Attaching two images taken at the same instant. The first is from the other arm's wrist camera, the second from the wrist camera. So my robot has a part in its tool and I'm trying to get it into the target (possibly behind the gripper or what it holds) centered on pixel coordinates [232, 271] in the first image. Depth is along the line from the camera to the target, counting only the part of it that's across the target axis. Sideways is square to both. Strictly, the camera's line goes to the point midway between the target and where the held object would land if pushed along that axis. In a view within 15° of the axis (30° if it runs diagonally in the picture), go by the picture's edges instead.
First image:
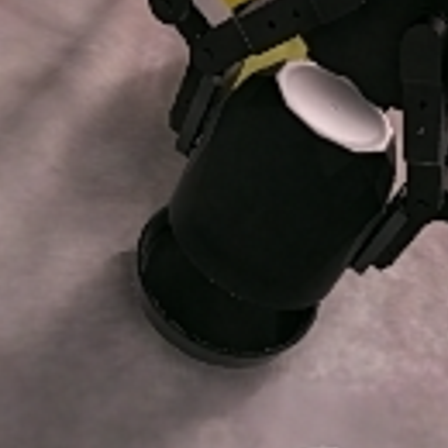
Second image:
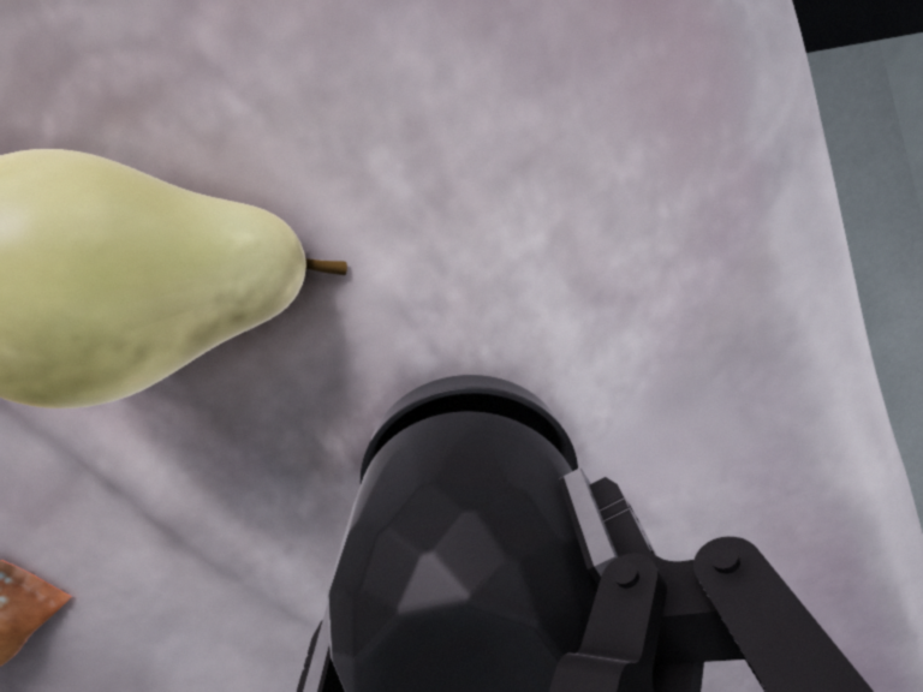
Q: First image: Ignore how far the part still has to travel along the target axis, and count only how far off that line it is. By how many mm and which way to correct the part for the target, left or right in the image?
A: 1 mm left
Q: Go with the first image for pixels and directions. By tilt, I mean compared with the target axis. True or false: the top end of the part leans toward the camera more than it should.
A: False
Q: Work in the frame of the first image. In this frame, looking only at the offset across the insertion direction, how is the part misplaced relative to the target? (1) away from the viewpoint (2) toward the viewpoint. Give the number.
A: 1
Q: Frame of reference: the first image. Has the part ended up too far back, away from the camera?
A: Yes
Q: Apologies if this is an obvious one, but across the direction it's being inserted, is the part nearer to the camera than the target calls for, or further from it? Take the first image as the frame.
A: further
